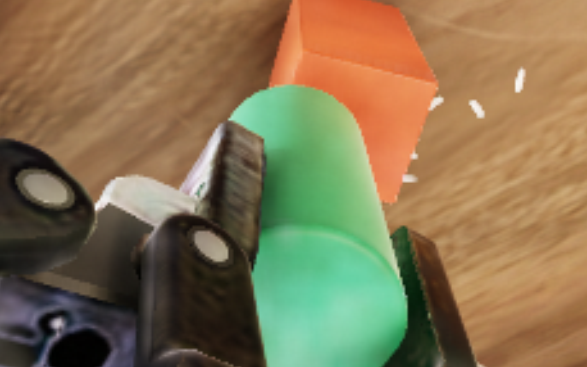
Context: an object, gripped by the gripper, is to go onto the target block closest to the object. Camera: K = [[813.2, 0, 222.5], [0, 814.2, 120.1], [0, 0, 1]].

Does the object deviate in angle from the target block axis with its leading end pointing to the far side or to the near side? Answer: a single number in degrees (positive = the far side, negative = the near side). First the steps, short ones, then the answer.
If it were straight, the object would be seen about 24° from end-on
It's seen about 24° from end-on
Its rear end leans 24 - 24 = 0°
=> 0
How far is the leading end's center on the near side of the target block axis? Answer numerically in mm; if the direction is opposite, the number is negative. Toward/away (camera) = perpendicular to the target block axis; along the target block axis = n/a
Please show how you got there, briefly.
Leading end at (292, 149), target block at (350, 129)
Gap along the axis ≈ 4.7 mm
Pushed straight on, it lands at (291, 140)
Its miss has a component of 4.4 px to the far side
Scale that way ≈ 4.41 px/mm
Offset = 4.4 / 4.41 = 1.0 mm
=> -1.0
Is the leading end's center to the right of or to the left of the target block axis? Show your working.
Leading end at (292, 149), target block at (350, 129)
Gap along the axis ≈ 4.7 mm
Pushed straight on, it lands at (291, 140)
Its miss has a component of 59.2 px left
Scale that way ≈ 4.83 px/mm
Offset = 59.2 / 4.83 = 12.3 mm
=> left
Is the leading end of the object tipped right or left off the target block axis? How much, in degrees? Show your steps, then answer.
Leading end at (292, 149)
50 mm back along its center line: (296, 285)
If it were straight, that would be at (295, 289)
The difference has a component of 1.3 px right
At about 6.8 px/mm, that's 1.3 / 6.8 = 0.2 mm
Its rear end leans asin(0.2 / 50) = 0° that way
=> 0°
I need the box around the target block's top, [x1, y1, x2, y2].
[264, 47, 440, 206]
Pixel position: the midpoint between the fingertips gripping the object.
(299, 221)
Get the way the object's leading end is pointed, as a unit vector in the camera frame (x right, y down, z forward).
[0.07, -0.37, 0.93]
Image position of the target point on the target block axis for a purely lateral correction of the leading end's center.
(351, 138)
